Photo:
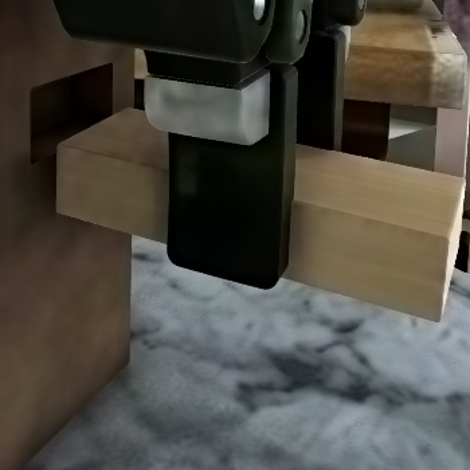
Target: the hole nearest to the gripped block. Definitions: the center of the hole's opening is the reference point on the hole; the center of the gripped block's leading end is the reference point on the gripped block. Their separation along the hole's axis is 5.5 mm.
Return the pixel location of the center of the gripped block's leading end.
(93, 156)
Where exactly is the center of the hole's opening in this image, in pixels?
(74, 109)
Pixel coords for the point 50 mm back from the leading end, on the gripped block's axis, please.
(315, 210)
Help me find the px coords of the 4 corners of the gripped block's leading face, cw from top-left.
(55, 143), (127, 106), (125, 166), (54, 213)
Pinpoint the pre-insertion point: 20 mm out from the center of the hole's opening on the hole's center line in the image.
(151, 125)
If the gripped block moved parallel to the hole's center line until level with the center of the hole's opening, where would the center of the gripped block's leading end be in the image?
(73, 151)
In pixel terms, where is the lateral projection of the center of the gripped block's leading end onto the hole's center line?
(95, 113)
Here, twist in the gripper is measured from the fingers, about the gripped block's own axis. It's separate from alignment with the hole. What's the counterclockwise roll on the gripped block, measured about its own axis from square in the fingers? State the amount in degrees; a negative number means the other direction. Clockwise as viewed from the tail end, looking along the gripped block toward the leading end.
1
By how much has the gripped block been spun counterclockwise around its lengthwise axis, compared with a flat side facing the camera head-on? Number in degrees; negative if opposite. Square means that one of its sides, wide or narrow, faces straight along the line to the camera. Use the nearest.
28
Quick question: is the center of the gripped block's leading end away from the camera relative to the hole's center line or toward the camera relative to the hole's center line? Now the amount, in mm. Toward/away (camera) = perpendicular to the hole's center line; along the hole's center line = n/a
away, 3 mm
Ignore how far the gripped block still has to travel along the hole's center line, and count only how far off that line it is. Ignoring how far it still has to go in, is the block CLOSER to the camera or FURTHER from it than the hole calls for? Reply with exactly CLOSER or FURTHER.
FURTHER
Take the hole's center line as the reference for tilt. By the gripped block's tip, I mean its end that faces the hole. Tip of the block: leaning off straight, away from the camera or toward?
Toward
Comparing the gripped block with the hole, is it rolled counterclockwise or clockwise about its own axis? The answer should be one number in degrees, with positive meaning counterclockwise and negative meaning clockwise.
1
